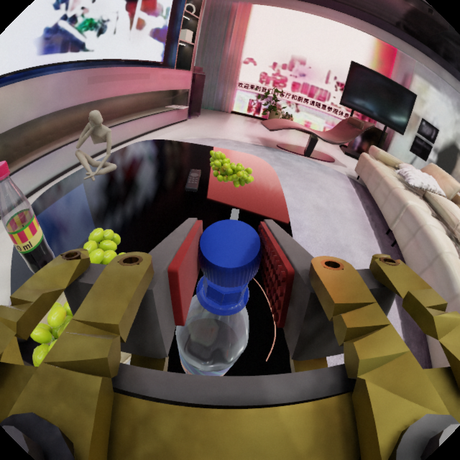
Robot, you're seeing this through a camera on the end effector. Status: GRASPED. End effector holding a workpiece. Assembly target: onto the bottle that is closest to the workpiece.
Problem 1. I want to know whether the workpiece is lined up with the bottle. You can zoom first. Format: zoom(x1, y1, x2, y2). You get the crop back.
zoom(190, 200, 290, 300)
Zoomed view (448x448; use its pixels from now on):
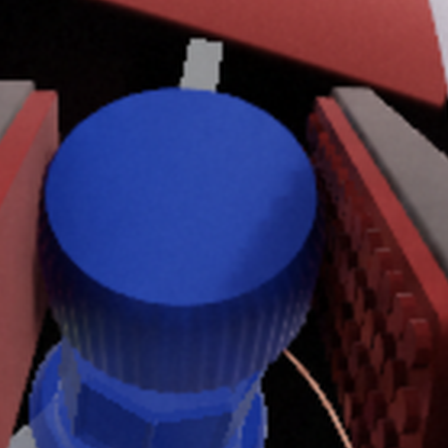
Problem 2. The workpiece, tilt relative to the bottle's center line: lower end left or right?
Right
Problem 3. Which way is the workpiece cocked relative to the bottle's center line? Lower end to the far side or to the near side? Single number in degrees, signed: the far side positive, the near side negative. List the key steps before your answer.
If it were straight, the workpiece would be seen about 42° from end-on
It's seen about 32° from end-on
Its back end leans 42 - 32 = 10° to the near side, so its lower end points to the far side
Answer: 10
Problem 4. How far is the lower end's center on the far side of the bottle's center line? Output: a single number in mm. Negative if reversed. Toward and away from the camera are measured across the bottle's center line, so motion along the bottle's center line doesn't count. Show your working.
Lower end at (179, 272), bottle at (168, 337)
Gap along the axis ≈ 10.0 mm
Pushed straight on, it lands at (166, 325)
Its miss has a component of 11.1 px to the far side
Scale that way ≈ 6.48 px/mm
Offset = 11.1 / 6.48 = 1.7 mm
Answer: 1.7
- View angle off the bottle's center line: 38°
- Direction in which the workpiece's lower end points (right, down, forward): [-0.01, 0.65, 0.76]
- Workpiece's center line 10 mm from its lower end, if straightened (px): (194, 211)
